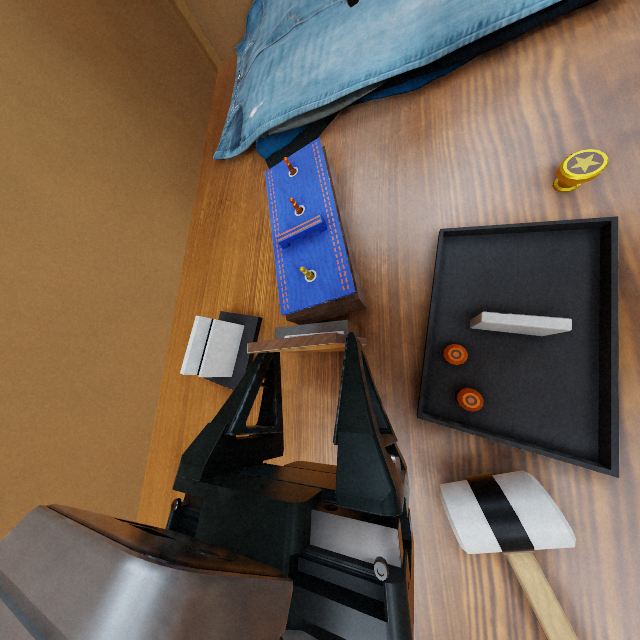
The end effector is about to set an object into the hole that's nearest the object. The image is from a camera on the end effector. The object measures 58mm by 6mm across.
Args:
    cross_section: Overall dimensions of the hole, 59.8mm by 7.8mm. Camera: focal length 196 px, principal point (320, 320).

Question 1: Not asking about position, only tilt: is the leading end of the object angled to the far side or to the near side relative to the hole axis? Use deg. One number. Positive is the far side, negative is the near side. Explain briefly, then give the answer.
Leading end at (338, 344)
50 mm back along its center line: (319, 344)
If it were straight, that would be at (318, 339)
The difference has a component of 2.2 px to the near side
At about 1.15 px/mm, that's 2.2 / 1.15 = 1.9 mm
Its tail end leans asin(1.9 / 50) = 2° that way, so its leading end points to the far side
So: 2
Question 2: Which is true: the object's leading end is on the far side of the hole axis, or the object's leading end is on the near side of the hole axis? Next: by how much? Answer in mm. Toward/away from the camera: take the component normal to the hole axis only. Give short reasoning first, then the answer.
Leading end at (338, 344), hole at (312, 337)
Gap along the axis ≈ 2.3 mm
Pushed straight in, it lands at (339, 345)
Its miss has a component of 27.9 px to the near side
Scale that way ≈ 0.86 px/mm
Offset = 27.9 / 0.86 = 32.4 mm
So: 32.4 mm to the near side
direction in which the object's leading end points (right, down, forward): [0.38, 0.12, 0.92]
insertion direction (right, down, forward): [0.40, 0.19, 0.90]
